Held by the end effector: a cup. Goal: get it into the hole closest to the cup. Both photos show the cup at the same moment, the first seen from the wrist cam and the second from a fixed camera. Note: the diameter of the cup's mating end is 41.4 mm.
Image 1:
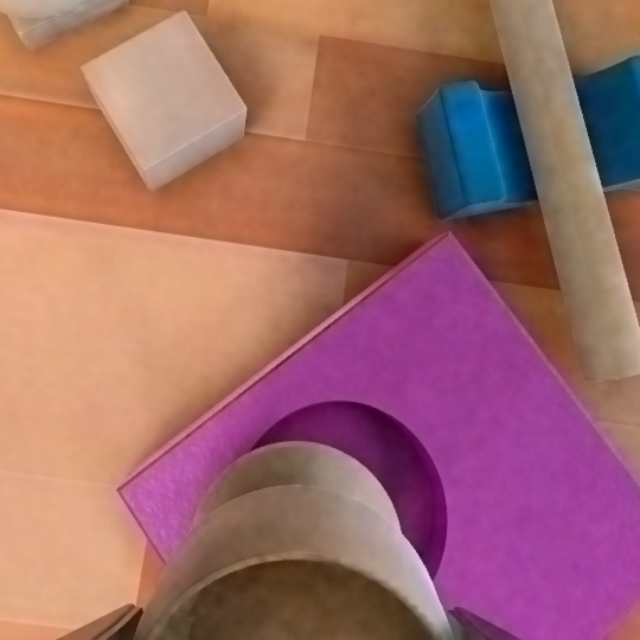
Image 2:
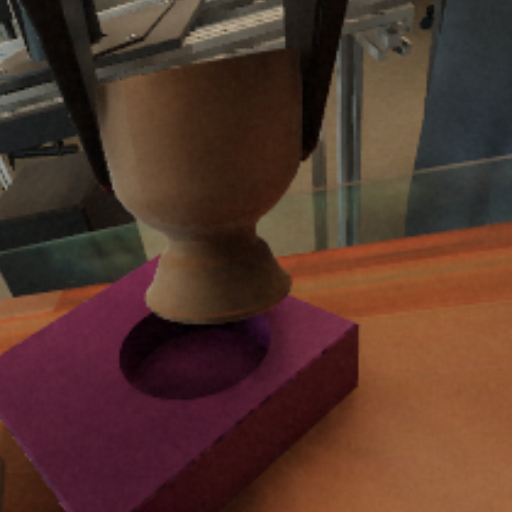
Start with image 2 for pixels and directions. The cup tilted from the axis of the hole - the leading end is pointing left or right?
Left
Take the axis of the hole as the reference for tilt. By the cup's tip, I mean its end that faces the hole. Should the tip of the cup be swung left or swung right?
It should be swung right.
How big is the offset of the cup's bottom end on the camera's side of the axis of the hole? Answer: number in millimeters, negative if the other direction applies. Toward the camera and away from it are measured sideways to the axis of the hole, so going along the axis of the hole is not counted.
-2
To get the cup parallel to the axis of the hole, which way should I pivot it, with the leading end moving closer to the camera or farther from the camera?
Farther
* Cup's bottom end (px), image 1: (295, 546)
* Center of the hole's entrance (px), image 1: (339, 517)
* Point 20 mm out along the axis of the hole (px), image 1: (352, 536)
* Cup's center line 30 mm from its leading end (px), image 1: (294, 627)
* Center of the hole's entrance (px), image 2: (192, 342)
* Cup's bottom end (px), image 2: (217, 293)
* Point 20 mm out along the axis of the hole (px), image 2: (177, 289)
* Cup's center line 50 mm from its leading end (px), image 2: (196, 102)
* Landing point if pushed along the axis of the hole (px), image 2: (224, 329)
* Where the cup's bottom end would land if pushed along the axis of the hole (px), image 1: (290, 532)
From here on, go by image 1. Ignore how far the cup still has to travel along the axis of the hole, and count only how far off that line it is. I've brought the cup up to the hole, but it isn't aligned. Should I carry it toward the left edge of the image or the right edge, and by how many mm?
The right edge, 10 mm
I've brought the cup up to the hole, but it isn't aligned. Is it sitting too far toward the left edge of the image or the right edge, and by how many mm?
The left edge, 10 mm
